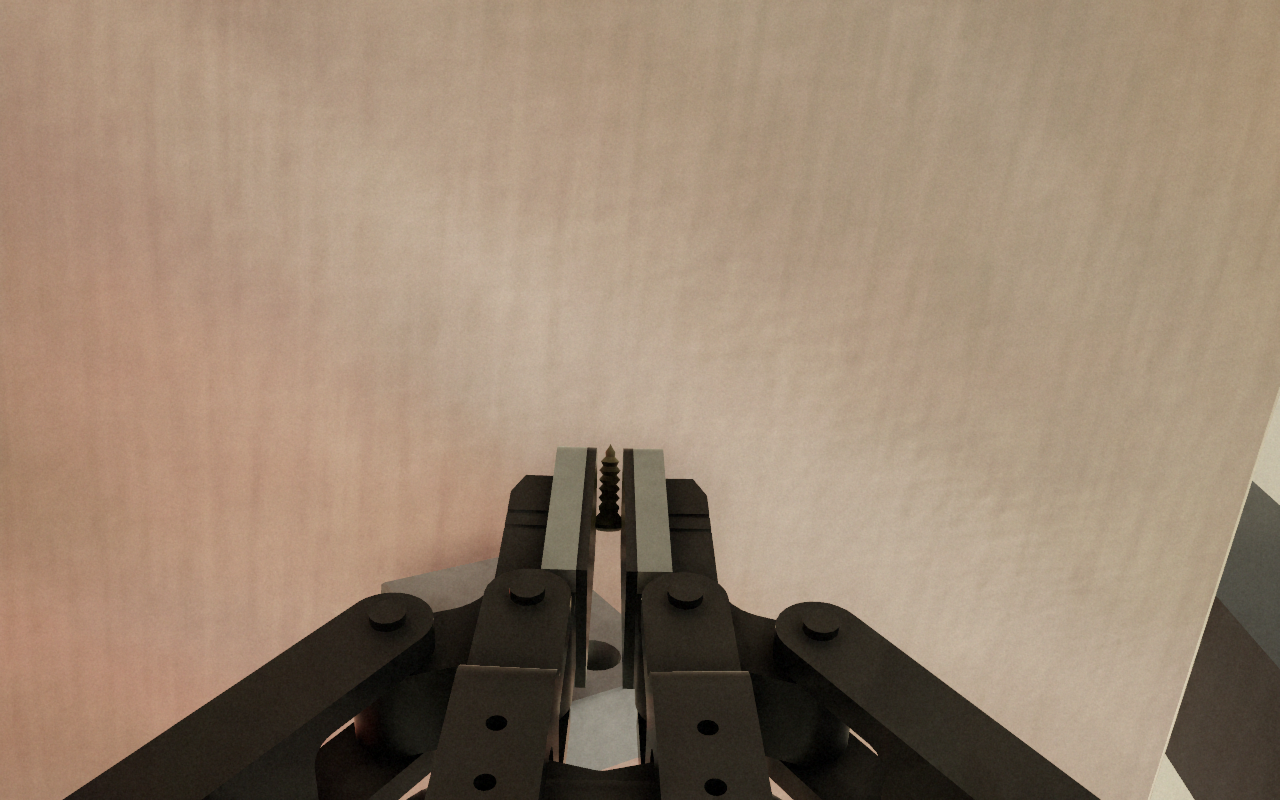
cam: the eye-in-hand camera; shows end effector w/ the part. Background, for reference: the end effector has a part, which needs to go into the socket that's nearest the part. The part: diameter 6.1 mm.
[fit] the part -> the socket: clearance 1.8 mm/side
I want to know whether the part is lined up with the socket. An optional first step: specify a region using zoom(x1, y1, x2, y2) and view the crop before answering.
zoom(400, 350, 790, 740)
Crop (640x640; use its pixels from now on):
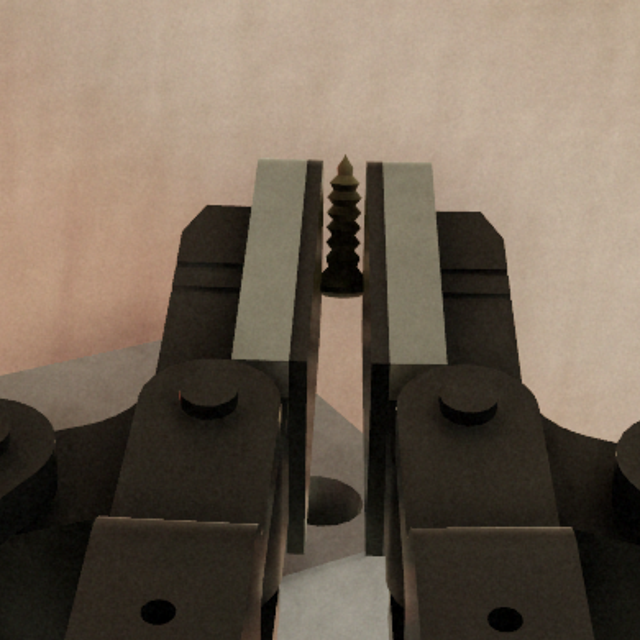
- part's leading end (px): (341, 294)
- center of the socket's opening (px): (318, 500)
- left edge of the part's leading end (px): (312, 294)
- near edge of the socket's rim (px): (315, 526)
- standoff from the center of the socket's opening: 24.1 mm
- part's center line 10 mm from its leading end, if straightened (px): (350, 209)
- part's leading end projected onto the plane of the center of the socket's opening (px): (321, 490)
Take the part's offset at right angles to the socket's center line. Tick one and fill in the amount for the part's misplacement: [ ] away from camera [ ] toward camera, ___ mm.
Away from camera, 2.0 mm
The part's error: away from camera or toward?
Away from the camera.
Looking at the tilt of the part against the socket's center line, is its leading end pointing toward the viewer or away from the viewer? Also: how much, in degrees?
toward, 15.2°
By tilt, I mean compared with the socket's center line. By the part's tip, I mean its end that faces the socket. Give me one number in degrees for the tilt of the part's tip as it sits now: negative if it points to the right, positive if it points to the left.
-4.4°
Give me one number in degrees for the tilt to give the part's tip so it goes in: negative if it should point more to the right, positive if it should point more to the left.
+4.4°
